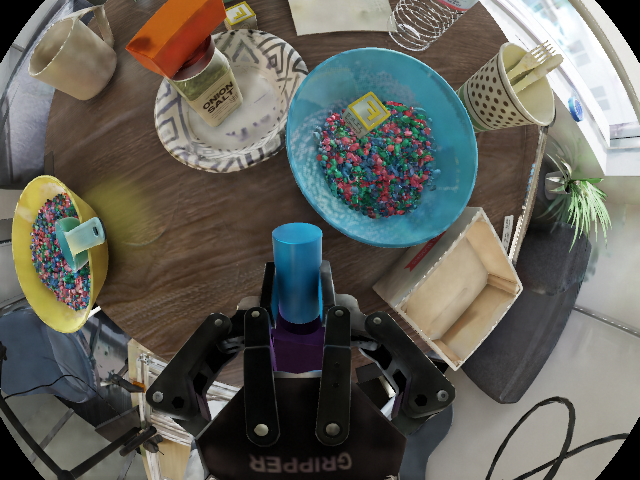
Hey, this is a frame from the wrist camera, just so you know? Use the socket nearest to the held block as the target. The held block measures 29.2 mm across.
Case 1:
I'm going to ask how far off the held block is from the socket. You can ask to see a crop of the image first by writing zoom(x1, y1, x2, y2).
zoom(200, 190, 390, 380)
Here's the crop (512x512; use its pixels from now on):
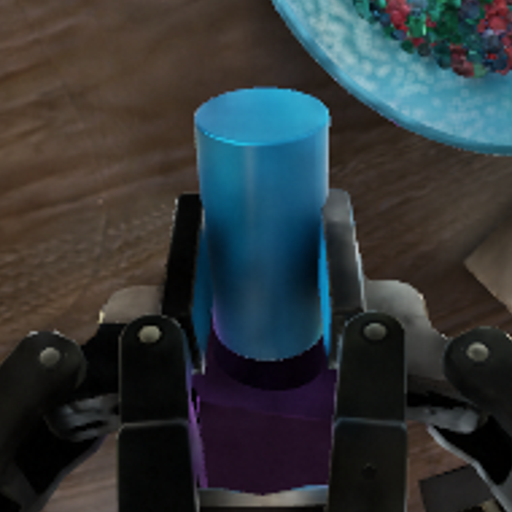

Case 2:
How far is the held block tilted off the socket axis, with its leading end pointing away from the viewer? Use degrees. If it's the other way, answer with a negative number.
+5

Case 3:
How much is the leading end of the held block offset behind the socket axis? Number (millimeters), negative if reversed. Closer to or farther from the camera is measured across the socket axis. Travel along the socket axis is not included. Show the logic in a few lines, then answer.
Leading end at [269, 322], socket at [268, 352]
Gap along the axis ≈ 15.8 mm
Pushed straight in, it lands at [262, 367]
Its miss has a component of 15.7 px toward the viewer
Scale that way ≈ 2.3 px/mm
Offset = 15.7 / 2.3 = 6.8 mm
Answer: -6.8

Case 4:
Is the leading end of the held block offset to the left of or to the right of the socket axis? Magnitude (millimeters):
0.9 mm left
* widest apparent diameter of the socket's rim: 113 px
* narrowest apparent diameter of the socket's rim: 71 px
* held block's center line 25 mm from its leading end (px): [266, 245]
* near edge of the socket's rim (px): [262, 389]
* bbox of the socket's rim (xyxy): [212, 317, 324, 390]
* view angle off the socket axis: 50°
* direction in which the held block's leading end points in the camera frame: [-0.01, 0.90, 0.44]
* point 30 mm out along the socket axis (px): [282, 264]
